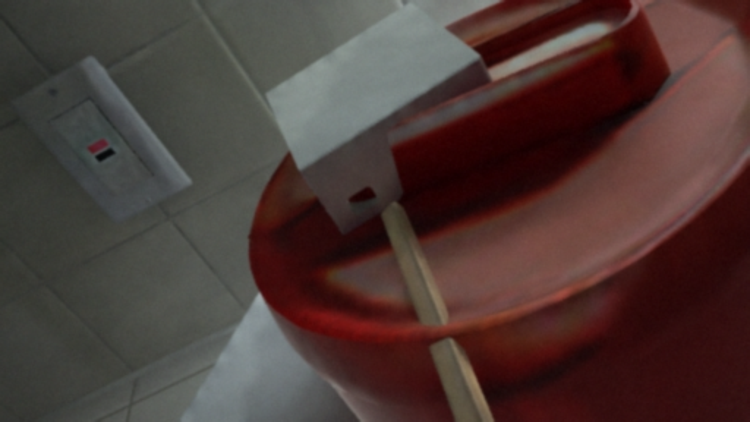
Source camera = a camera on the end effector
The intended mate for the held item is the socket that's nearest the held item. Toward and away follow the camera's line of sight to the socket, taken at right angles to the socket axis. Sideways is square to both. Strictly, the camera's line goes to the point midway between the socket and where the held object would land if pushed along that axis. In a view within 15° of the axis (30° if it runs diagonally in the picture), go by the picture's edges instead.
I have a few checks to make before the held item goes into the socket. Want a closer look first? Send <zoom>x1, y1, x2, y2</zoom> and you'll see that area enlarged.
<zoom>310, 160, 460, 310</zoom>
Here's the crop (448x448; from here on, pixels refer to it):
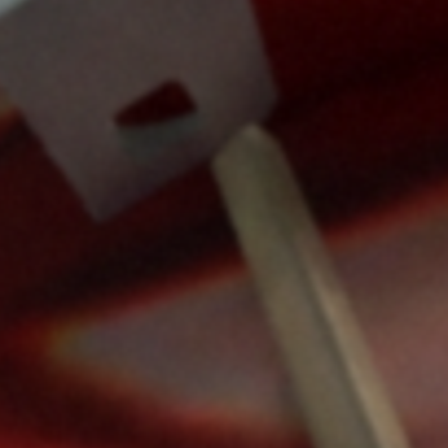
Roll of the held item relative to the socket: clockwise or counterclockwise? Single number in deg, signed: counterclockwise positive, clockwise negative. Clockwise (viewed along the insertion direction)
+17
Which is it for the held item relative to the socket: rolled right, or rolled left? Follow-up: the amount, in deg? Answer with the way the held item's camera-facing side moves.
Left, 17°
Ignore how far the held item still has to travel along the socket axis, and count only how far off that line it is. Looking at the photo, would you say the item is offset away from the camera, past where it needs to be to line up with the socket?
Yes
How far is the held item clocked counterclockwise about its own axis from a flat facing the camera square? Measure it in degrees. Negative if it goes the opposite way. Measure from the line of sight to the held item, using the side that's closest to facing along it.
+26
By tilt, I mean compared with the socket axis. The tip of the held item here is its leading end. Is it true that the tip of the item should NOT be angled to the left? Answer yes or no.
no
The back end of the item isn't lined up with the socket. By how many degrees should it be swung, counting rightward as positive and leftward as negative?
+5°
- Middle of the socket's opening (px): (156, 120)
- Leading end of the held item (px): (245, 155)
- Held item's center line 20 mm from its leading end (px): (308, 310)
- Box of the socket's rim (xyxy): [111, 81, 205, 164]
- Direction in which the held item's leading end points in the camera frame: [-0.18, -0.49, 0.85]
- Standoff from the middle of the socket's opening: 3.2 mm
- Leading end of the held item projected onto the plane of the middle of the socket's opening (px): (233, 135)
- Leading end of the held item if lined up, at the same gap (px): (168, 140)
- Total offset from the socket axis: 5.9 mm
